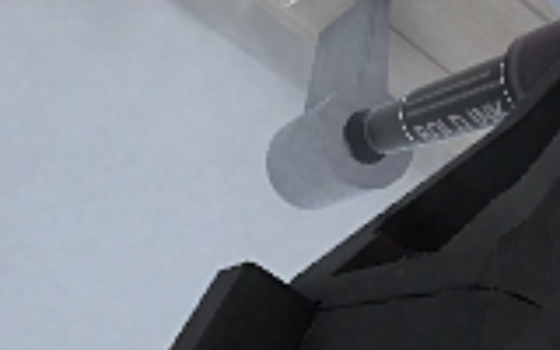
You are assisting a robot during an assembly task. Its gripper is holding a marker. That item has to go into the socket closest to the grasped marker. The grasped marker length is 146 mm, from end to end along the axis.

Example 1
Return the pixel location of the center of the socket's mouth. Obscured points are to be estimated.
(367, 136)

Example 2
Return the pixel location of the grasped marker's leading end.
(380, 130)

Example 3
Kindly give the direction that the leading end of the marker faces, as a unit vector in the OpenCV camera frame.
[-0.43, 0.23, 0.87]

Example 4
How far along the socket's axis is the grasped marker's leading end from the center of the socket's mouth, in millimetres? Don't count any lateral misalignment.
Hard to tell from this far: about 0 to 20 mm. A closer look would settle it.

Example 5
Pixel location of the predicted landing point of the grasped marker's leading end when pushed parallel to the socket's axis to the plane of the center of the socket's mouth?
(360, 140)

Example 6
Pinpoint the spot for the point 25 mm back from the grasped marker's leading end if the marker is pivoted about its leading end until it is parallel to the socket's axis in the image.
(416, 113)

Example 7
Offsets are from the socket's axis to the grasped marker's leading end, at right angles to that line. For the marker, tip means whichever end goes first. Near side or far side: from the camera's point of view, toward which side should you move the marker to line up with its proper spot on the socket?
Far side

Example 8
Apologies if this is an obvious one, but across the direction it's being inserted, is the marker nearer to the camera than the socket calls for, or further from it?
nearer

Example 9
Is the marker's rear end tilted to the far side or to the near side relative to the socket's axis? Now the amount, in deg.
4.1° to the near side

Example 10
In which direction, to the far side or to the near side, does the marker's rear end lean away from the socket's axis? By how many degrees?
4.1° to the near side
